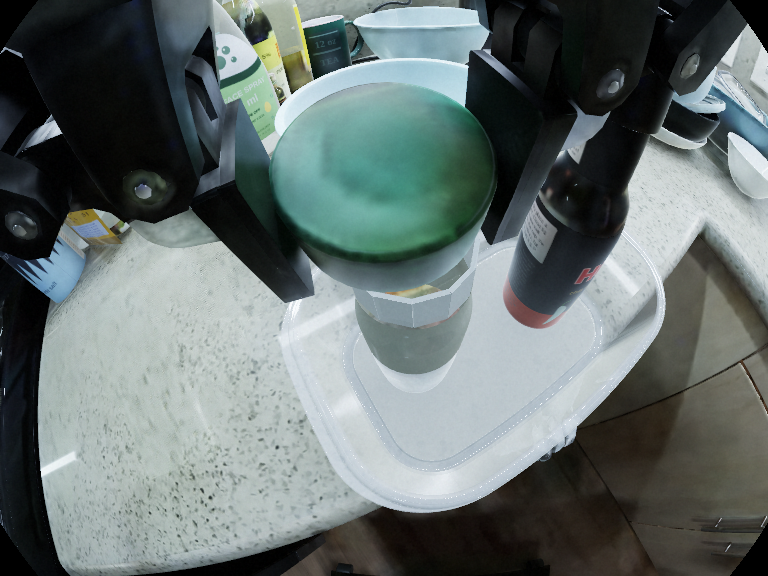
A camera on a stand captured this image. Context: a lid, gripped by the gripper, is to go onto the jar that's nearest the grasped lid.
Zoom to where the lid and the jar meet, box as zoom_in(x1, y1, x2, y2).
zoom_in(130, 70, 470, 410)
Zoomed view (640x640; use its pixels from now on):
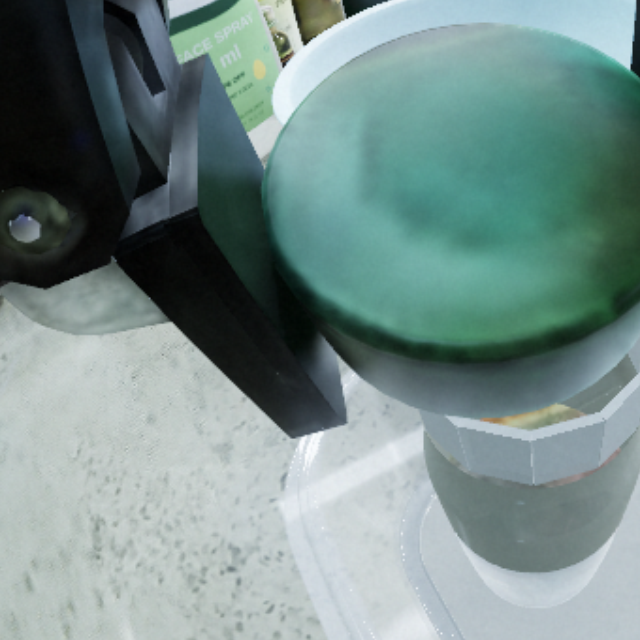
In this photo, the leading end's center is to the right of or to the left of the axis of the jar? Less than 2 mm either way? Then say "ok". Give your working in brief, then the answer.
Leading end at (483, 244), jar at (527, 323)
Gap along the axis ≈ 16.7 mm
Pushed straight on, it lands at (496, 334)
Its miss has a component of 32.5 px to the left
Scale that way ≈ 7.24 px/mm
Offset = 32.5 / 7.24 = 4.5 mm
Final answer: Left
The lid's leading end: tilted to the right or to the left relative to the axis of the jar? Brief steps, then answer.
Leading end at (483, 244)
10 mm back along its center line: (478, 192)
If it were straight, that would be at (472, 175)
The difference has a component of 4.1 px to the right
At about 9.78 px/mm, that's 4.1 / 9.78 = 0.4 mm
Its tail end leans asin(0.4 / 10) = 2° that way, so its leading end points to the left
Final answer: Left
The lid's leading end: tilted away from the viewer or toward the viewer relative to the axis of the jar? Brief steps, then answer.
If it were straight, the lid would be seen about 48° from end-on
It's seen about 33° from end-on
Its tail end leans 48 - 33 = 15° toward the viewer, so its leading end points away from the viewer
Final answer: Away
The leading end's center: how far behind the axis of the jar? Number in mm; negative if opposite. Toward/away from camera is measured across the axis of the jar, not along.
-1.3
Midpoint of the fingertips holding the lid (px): (498, 314)
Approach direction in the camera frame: [0.11, 0.52, 0.85]
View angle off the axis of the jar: 40°
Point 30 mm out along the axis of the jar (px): (512, 137)
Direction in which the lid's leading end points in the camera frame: [0.06, 0.28, 0.96]
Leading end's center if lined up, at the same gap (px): (520, 233)
